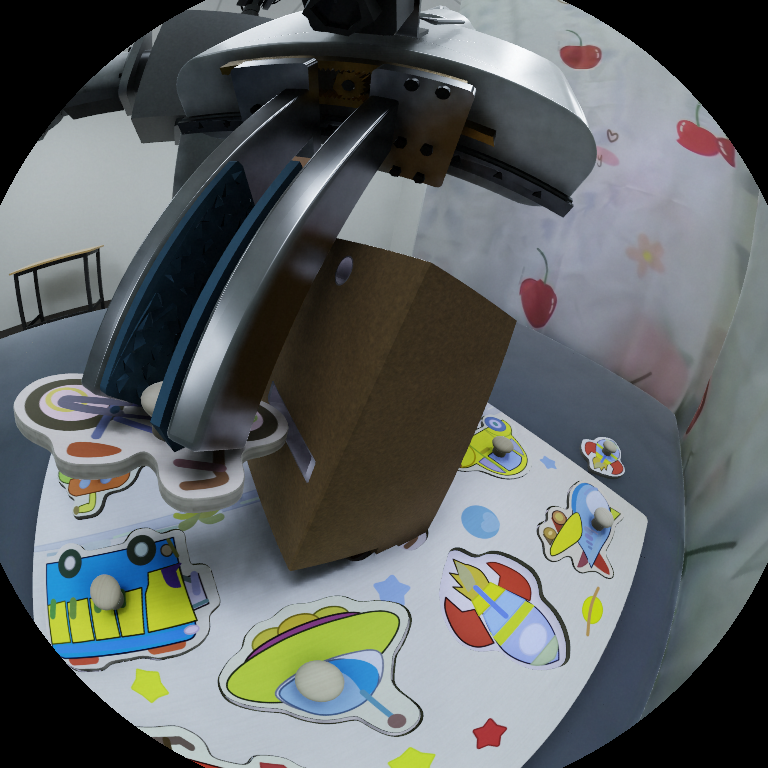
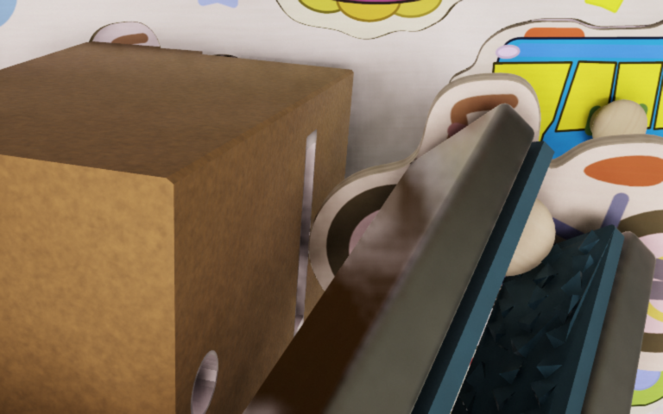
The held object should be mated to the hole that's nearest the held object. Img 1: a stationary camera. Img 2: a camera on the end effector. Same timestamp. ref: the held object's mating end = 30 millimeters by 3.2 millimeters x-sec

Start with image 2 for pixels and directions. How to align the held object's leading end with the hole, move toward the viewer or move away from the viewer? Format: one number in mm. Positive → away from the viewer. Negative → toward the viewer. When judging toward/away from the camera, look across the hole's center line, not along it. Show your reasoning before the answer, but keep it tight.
Image 2: leading end at (310,238), hole at (304,239)
Image 1: leading end at (284,422), hole at (286,425)
Let g be the gap along the axis, d the offset away from image 2's camera, and s the offset downward in image 2
s ≈ -0.3 mm
In image 2 it looks 0.9 mm out along the axis: 0.98 g + 0.2 d = 0.9
In image 1 it looks -0.6 mm across the axis (down is positive): 0.51 d - 0.86 s = -0.6
Solving: g = 1.3 mm, d = -1.7 mm
Answer: +1.7
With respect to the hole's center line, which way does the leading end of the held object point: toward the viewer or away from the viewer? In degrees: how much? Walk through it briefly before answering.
Leading end at (310,238)
50 mm back along its center line: (620,291)
If it were straight, that would be at (622,286)
The difference has a component of 1.3 px away from the viewer
At about 1.98 px/mm, that's 1.3 / 1.98 = 0.7 mm
Its rear end leans asin(0.7 / 50) = 1° that way, so its leading end points toward the viewer
Answer: 1 degree toward
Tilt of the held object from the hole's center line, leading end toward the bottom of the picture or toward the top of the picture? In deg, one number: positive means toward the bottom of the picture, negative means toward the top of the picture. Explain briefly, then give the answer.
Leading end at (310,238)
50 mm back along its center line: (620,291)
If it were straight, that would be at (622,286)
The difference has a component of 4.9 px toward the bottom of the picture
At about 6.43 px/mm, that's 4.9 / 6.43 = 0.8 mm
Its rear end leans asin(0.8 / 50) = 1° that way, so its leading end points toward the top of the picture
Answer: -1
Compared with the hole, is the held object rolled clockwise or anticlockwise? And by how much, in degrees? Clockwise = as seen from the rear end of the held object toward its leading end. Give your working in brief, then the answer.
Across its leading end, its midline runs from (308,270) to (312,204)
Matched to the hole, that would run from (307,273) to (313,202)
So it's rolled about 9° anticlockwise
Answer: 9 degrees anticlockwise
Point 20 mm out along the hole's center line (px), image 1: (215,420)
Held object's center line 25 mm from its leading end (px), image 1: (191,415)
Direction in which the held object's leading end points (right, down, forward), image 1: [0.75, 0.11, 0.65]
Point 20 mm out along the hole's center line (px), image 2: (421,257)
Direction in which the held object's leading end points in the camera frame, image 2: [-0.98, -0.16, 0.16]
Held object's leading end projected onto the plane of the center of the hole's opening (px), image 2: (303,237)
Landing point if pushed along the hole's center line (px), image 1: (288,422)
